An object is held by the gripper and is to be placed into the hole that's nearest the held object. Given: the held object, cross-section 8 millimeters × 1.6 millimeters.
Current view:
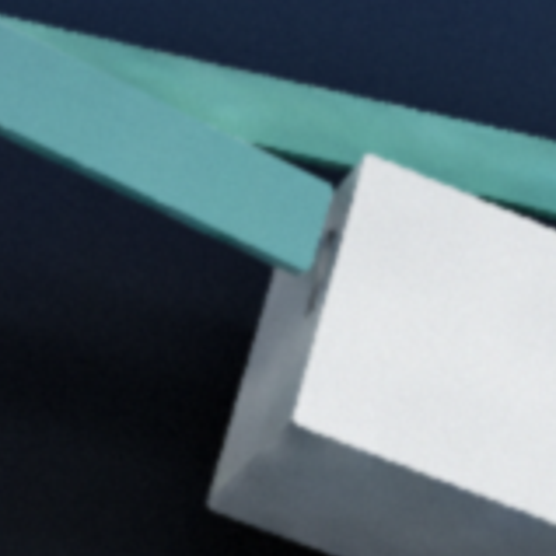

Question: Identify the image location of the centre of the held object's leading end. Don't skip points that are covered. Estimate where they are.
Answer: (318, 232)
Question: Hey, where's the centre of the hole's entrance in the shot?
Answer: (321, 267)
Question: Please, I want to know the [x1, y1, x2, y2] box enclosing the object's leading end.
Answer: [300, 186, 335, 279]
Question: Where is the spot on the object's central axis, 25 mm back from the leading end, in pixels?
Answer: (34, 94)
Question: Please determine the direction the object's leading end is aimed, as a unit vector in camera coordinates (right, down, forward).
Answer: [0.85, 0.43, 0.30]
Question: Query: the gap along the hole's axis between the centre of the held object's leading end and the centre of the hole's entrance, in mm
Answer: 2 mm
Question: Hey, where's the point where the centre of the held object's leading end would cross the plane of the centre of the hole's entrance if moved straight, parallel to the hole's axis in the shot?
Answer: (343, 242)
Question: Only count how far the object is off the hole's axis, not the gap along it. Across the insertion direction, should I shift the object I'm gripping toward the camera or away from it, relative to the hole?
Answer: I should shift it away from the camera.
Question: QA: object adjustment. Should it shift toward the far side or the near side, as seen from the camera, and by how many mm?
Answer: Far side, 4 mm
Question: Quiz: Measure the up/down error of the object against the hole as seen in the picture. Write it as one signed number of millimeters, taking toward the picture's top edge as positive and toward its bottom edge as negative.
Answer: +3 mm
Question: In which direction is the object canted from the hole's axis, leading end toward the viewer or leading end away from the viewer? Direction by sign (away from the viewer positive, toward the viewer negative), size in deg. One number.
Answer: 6
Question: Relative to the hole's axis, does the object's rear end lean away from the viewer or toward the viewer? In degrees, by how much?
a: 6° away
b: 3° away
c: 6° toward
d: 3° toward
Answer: c
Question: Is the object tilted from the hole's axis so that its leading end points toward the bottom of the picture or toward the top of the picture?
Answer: Down
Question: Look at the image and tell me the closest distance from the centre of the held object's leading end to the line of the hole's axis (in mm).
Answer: 5 mm
